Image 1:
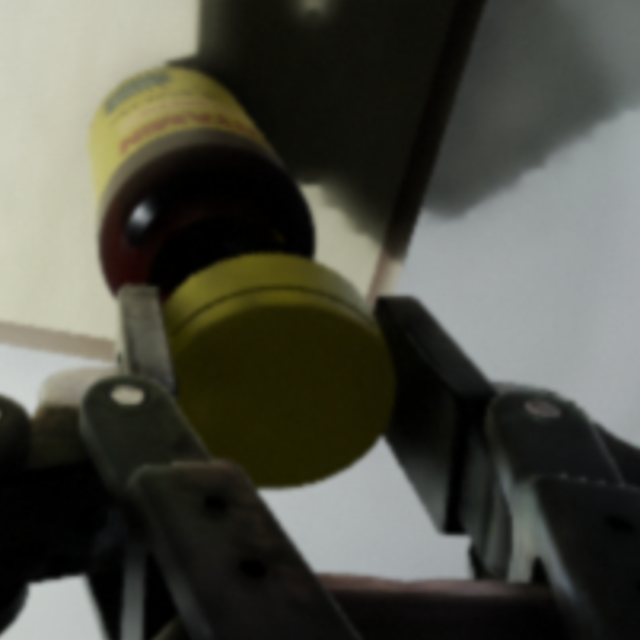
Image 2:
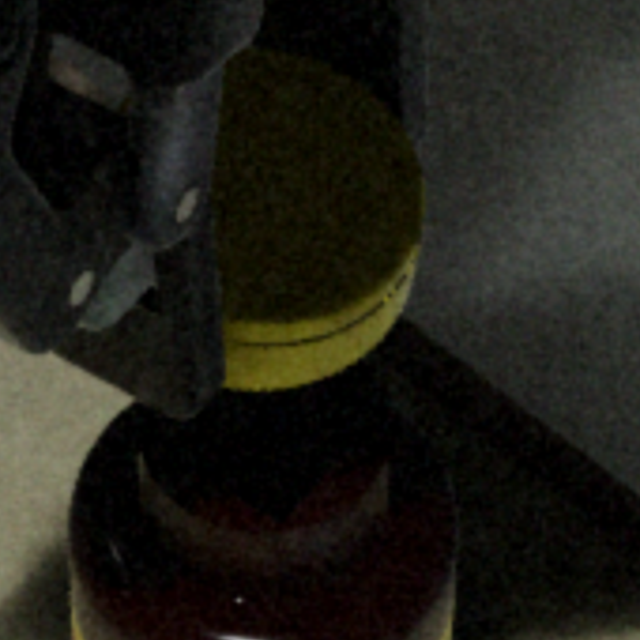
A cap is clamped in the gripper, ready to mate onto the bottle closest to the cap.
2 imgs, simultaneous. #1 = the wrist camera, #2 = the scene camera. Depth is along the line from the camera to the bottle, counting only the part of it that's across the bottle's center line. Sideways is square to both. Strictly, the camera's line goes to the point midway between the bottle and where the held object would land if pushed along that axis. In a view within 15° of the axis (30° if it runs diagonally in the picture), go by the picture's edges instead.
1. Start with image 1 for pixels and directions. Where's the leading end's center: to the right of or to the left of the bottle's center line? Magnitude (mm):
right, 2.7 mm
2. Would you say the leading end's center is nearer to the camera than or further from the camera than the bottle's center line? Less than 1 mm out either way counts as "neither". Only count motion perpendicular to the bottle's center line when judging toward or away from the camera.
nearer
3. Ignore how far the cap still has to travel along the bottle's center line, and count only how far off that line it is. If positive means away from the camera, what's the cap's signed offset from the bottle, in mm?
-2.8 mm
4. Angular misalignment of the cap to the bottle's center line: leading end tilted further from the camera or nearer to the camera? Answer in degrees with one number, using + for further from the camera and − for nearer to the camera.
-7
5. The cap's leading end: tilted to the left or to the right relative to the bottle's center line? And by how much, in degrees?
right, 5°
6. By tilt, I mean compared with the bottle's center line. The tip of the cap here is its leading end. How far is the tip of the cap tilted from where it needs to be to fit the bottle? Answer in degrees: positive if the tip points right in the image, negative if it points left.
+5°
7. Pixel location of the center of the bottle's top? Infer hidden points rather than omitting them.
(221, 286)
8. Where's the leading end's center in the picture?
(261, 348)
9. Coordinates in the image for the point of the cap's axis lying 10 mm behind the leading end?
(271, 385)
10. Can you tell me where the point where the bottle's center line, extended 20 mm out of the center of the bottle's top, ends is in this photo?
(238, 331)
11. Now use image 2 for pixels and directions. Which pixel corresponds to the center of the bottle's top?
(264, 427)
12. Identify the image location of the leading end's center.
(247, 246)
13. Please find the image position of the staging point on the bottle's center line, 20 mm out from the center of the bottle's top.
(265, 332)
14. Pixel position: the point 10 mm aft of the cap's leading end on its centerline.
(256, 201)
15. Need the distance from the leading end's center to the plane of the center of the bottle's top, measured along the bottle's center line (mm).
33.2 mm
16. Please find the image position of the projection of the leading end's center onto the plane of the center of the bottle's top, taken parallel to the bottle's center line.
(246, 406)
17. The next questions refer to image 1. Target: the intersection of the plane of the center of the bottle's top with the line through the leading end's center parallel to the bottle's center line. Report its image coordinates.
(229, 271)
